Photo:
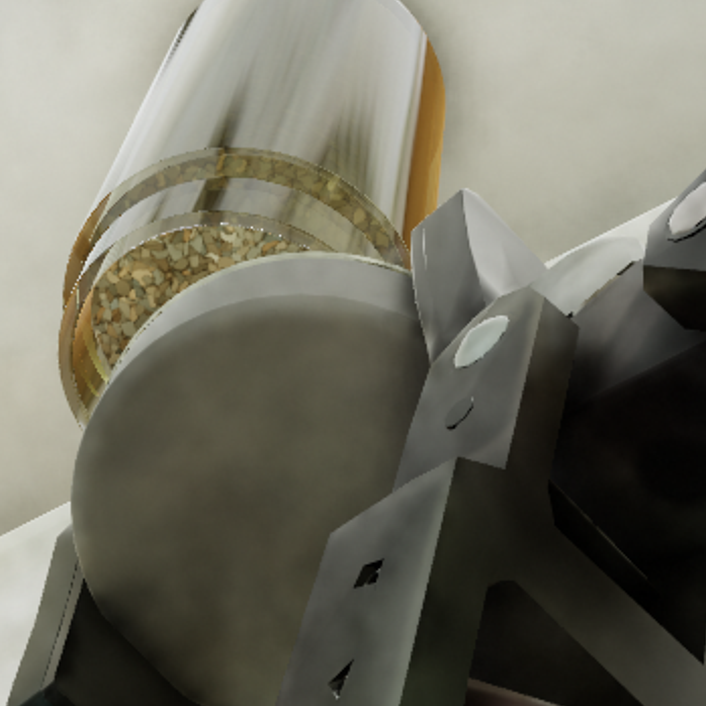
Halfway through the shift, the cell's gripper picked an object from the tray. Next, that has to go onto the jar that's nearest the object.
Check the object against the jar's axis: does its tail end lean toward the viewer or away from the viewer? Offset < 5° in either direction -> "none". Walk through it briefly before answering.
Leading end at (319, 471)
10 mm back along its center line: (309, 513)
If it were straight, that would be at (309, 528)
The difference has a component of 13.1 px toward the viewer
At about 8.83 px/mm, that's 13.1 / 8.83 = 1.5 mm
Its tail end leans asin(1.5 / 10) = 9° that way, so its leading end points away from the viewer
=> Toward

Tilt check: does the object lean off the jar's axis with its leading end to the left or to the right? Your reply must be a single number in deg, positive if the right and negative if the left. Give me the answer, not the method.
+2

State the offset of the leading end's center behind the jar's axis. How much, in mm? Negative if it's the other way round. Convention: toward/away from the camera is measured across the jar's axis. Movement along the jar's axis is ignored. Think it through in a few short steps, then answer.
Leading end at (319, 471), jar at (227, 372)
Gap along the axis ≈ 25.4 mm
Pushed straight on, it lands at (340, 349)
Its miss has a component of 47.3 px toward the viewer
Scale that way ≈ 7.82 px/mm
Offset = 47.3 / 7.82 = 6.0 mm
=> -6.0

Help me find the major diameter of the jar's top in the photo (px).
349

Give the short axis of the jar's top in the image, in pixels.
299

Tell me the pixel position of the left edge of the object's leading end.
(97, 417)

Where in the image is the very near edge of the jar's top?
(259, 215)

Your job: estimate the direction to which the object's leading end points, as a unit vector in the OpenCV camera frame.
[0.15, -0.39, 0.91]
